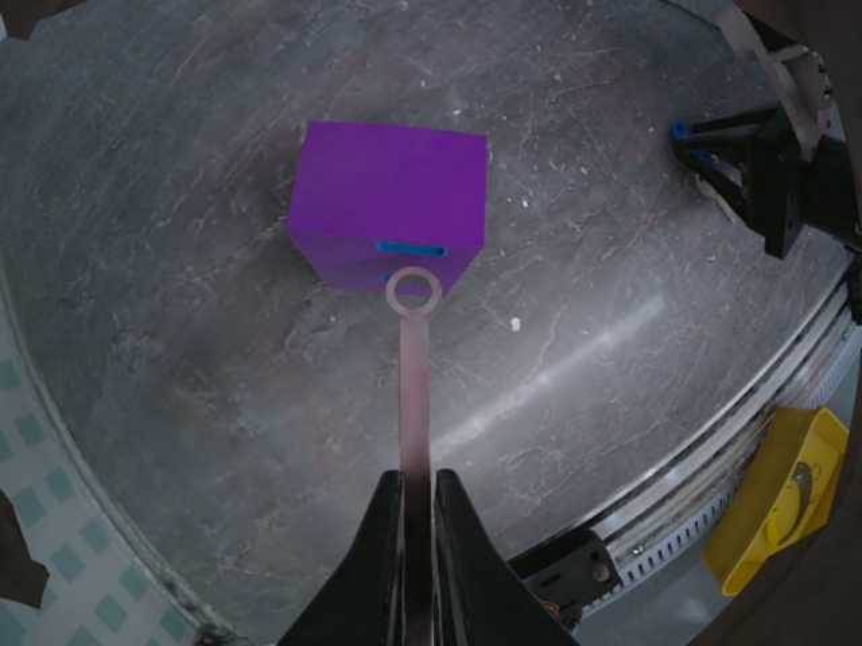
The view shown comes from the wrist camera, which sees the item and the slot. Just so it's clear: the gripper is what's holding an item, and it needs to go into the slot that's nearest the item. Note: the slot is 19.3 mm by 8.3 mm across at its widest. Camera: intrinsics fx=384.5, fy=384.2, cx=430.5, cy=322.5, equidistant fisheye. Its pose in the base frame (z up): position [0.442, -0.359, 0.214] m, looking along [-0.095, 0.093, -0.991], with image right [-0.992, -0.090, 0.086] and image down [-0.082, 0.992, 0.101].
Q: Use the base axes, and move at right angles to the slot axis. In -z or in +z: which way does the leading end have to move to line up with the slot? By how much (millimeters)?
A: +z, 3.0 mm
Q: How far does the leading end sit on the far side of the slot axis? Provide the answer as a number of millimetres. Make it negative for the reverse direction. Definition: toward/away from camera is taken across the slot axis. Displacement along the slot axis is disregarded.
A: +3.1
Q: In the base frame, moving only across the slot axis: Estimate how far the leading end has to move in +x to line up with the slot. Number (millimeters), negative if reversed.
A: +0.9
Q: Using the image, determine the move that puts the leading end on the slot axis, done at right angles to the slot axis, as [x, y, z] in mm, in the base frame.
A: [0.9, -0.7, 3.0]
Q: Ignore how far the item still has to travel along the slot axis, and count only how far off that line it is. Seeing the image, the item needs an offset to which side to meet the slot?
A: The left
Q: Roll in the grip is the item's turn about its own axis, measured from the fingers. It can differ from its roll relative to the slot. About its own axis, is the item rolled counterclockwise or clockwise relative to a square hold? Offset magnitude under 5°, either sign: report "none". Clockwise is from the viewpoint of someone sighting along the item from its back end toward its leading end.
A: none
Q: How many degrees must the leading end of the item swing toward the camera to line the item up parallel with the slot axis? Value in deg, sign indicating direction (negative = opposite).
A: +11
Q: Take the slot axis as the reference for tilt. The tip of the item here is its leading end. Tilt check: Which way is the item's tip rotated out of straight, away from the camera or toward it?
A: The tip is rotated 11° away from the camera.
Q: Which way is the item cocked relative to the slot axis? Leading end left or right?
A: Left
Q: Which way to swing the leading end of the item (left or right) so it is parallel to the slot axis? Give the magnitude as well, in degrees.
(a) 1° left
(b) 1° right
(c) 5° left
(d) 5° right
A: d
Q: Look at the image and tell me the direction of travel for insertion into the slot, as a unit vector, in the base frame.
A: [0.00, -0.98, -0.21]
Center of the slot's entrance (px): (412, 249)
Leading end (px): (412, 269)
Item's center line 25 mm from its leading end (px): (413, 348)
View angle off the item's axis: 65°
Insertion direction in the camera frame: [0.07, -0.99, 0.12]
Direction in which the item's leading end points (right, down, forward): [-0.02, -0.95, 0.30]
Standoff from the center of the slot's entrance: 5.4 mm
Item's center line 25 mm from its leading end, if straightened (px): (406, 350)
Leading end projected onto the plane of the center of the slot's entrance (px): (414, 252)
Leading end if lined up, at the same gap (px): (410, 266)
